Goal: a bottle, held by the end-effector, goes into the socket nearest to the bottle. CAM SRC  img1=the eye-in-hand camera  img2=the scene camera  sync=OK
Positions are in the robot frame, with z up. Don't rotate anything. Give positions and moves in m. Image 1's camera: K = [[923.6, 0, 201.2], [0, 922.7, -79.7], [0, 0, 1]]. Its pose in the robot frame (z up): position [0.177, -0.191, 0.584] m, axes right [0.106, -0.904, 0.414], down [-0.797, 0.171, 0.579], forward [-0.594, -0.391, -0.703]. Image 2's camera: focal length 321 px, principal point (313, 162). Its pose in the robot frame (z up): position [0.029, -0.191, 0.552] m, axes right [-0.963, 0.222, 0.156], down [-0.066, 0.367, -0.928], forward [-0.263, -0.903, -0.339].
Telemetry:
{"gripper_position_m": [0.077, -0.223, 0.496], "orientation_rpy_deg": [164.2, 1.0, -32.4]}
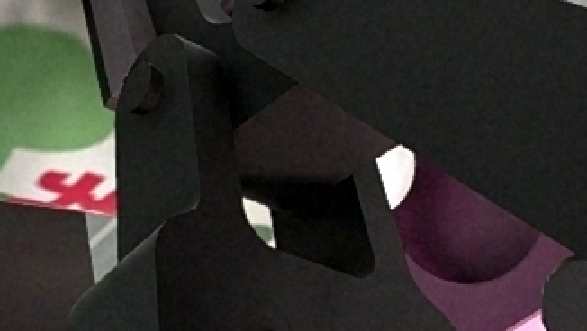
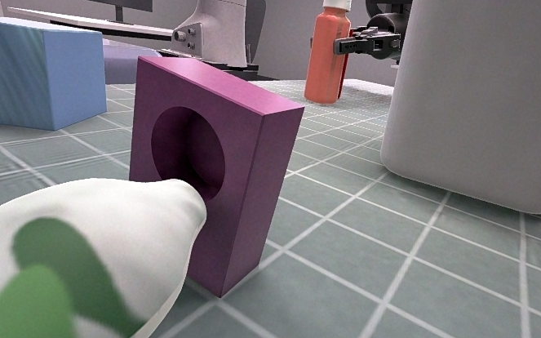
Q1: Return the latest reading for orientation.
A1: [164.2, 1.0, -32.4]
